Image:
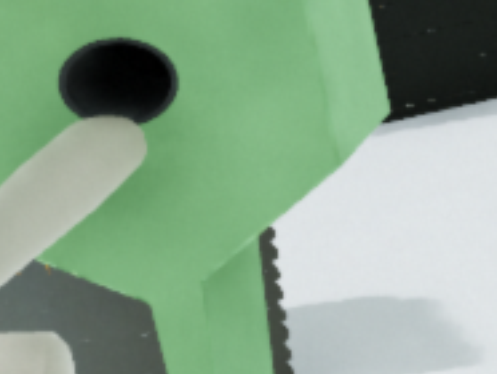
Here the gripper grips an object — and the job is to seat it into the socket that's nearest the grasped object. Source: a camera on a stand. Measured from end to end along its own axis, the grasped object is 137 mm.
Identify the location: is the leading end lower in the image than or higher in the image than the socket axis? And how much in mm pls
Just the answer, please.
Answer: 5.6 mm lower
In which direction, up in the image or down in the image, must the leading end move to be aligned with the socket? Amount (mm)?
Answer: 5.6 mm up
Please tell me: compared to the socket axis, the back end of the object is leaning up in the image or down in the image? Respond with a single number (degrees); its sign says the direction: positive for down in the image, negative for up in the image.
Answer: -1
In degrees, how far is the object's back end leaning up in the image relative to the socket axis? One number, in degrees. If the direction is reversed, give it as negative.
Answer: 1
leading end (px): (112, 138)
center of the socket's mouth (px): (118, 82)
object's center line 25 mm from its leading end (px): (63, 183)
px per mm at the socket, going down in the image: 7.8
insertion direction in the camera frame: [0.23, -0.21, 0.95]
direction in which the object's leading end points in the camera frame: [0.23, -0.20, 0.95]
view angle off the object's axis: 19°
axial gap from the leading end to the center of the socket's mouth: 6.1 mm
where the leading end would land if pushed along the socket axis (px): (124, 126)
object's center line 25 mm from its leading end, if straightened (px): (62, 185)
